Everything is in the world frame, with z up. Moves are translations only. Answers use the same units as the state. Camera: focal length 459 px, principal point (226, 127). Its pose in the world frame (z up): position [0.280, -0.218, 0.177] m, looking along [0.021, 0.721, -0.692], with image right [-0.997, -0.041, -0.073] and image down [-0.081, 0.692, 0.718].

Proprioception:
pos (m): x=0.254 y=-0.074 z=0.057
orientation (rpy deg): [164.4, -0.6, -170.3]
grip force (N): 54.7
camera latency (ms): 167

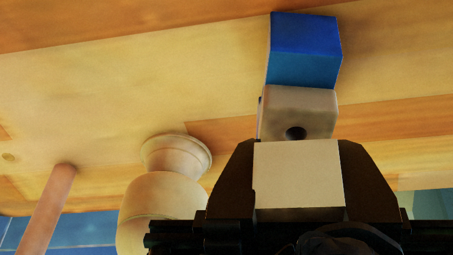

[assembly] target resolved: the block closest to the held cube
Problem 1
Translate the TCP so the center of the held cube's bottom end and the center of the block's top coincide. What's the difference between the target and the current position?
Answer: x=-0.001 y=0.004 z=-0.020
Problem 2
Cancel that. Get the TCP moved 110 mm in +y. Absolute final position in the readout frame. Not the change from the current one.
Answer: x=0.254 y=0.036 z=0.057
